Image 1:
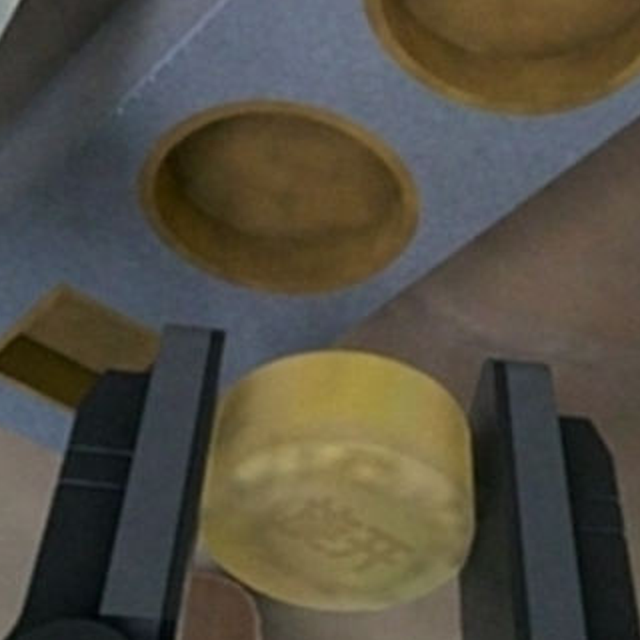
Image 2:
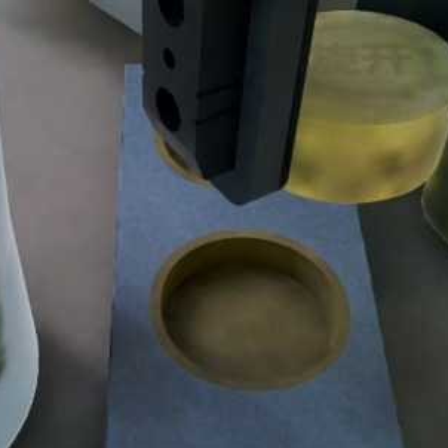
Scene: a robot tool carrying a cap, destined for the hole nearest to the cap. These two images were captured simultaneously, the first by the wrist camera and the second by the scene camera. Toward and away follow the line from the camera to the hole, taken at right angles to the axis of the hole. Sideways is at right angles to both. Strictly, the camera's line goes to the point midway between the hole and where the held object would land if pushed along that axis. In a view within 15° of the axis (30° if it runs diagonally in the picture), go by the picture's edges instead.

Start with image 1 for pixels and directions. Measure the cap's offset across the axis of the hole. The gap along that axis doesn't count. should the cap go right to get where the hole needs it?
no

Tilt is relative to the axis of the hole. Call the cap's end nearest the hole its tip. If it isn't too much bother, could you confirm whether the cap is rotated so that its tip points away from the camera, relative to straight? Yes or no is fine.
Yes

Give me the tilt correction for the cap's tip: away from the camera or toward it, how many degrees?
Toward the camera, 4°

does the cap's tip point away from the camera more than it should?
yes
